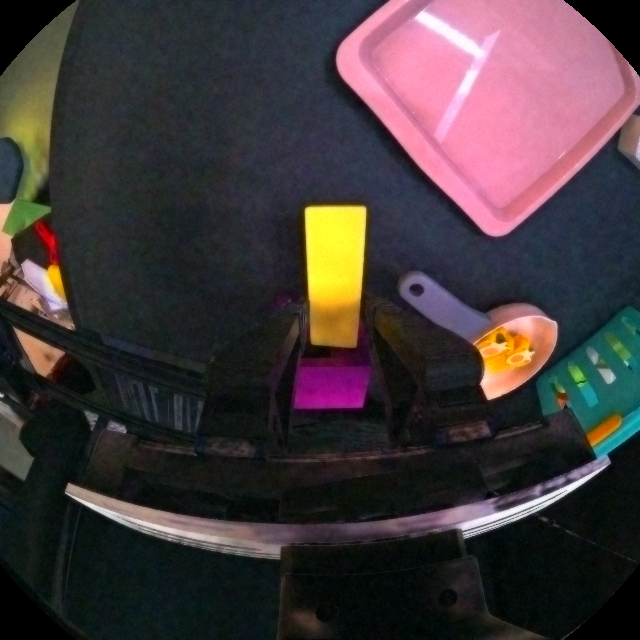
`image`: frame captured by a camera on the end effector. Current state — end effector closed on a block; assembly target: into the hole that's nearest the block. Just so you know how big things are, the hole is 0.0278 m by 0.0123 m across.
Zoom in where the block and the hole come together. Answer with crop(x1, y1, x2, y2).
crop(240, 200, 490, 450)
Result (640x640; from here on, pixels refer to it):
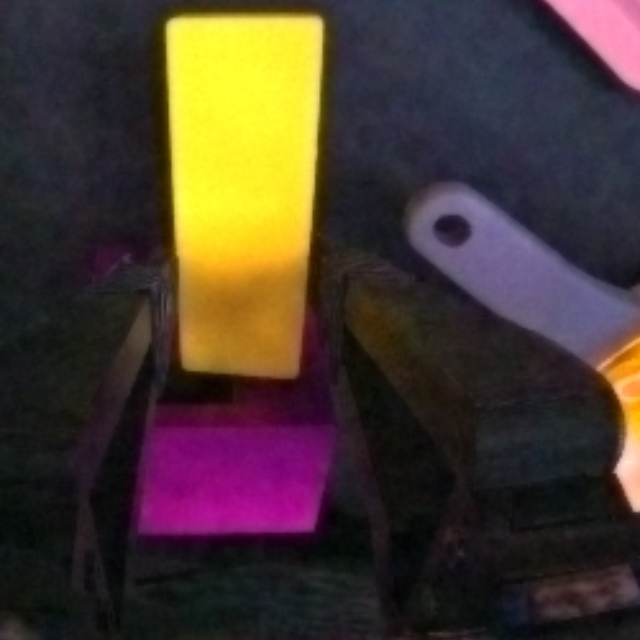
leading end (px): (241, 362)
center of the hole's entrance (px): (173, 382)
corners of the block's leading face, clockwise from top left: (189, 344), (300, 353), (297, 382), (181, 372)
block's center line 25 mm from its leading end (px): (243, 266)
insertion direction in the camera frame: [0.00, 0.75, 0.66]
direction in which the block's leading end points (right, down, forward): [0.02, 0.82, 0.57]
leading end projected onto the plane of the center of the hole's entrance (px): (241, 368)
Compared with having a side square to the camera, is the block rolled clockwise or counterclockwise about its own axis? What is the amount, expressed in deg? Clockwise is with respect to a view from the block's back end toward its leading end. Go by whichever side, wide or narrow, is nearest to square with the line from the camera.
6° clockwise
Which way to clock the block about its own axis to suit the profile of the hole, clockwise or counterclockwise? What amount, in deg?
9° counterclockwise
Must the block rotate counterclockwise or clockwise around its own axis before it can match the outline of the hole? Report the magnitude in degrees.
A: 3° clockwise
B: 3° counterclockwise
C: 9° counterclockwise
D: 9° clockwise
C
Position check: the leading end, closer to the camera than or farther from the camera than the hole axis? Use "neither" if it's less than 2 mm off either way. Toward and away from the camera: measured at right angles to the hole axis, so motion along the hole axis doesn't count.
farther
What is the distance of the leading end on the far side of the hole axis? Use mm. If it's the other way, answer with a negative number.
4
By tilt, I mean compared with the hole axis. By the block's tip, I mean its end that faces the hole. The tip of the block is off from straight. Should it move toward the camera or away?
away
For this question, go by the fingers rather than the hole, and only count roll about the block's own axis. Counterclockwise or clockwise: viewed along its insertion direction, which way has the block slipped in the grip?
It has slipped clockwise in the grip.
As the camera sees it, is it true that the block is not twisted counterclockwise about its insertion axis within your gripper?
Yes
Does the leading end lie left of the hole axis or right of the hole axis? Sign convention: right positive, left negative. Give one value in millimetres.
15
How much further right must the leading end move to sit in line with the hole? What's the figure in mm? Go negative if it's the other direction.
-15
